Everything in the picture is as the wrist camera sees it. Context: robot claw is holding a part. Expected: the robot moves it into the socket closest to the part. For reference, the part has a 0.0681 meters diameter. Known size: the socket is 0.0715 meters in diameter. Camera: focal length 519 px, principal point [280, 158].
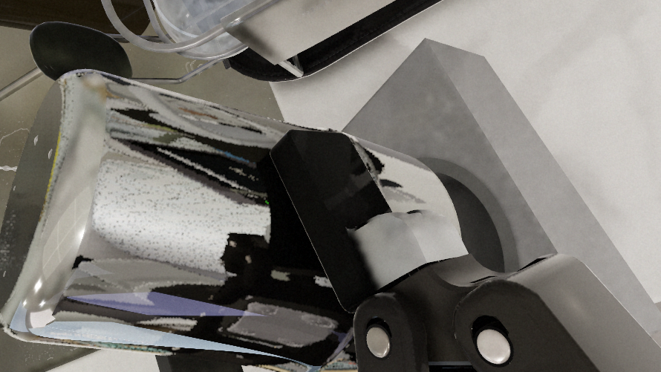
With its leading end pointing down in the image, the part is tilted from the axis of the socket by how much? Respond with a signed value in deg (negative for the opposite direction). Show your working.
Leading end at [367, 259]
50 mm back along its center line: [226, 231]
If it were straight, that would be at [222, 263]
The difference has a component of 32.2 px up in the image
At about 4.0 px/mm, that's 32.2 / 4.0 = 8.0 mm
Its tail end leans asin(8.0 / 50) = 9° that way, so its leading end points down in the image
Final answer: 9

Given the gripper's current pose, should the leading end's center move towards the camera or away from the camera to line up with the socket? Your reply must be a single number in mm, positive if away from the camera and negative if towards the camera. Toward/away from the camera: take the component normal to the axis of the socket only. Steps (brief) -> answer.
Leading end at [367, 259], socket at [420, 262]
Gap along the axis ≈ 47.4 mm
Pushed straight in, it lands at [466, 256]
Its miss has a component of 45.8 px towards the camera
Scale that way ≈ 2.17 px/mm
Offset = 45.8 / 2.17 = 21.1 mm
Final answer: 21.1

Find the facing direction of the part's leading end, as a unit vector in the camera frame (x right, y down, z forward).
[0.81, 0.25, 0.54]

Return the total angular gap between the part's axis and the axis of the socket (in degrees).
9
